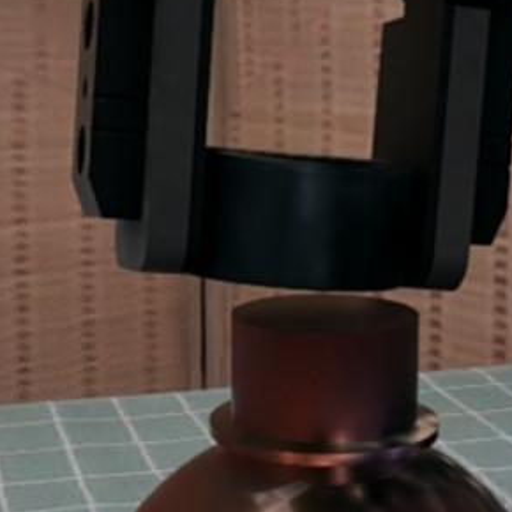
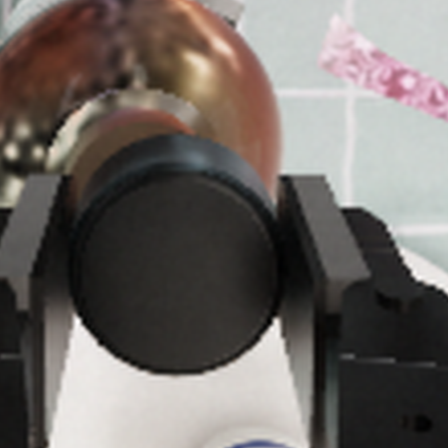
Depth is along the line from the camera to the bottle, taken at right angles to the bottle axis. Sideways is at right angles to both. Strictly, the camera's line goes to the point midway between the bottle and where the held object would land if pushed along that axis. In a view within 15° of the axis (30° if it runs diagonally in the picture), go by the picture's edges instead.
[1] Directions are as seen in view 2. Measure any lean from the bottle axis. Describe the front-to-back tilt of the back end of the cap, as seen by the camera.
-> Leaning away from the camera

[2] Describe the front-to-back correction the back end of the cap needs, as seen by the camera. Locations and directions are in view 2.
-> Leaning toward the camera

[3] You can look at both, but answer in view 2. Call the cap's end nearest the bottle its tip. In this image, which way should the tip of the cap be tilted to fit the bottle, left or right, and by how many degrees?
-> Left, 6.7 degrees

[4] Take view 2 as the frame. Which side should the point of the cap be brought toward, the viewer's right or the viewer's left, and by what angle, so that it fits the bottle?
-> The viewer's left, 6.7°

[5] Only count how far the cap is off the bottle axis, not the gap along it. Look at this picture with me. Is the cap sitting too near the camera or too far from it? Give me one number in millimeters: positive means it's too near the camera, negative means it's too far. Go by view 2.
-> -4.7 mm

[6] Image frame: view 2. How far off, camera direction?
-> 4.7 mm too far from the camera.

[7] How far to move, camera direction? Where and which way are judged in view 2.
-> 4.7 mm toward the camera.

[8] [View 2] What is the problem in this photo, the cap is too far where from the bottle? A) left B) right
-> B

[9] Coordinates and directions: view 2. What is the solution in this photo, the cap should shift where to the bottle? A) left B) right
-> A

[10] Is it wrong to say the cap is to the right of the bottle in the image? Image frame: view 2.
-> No
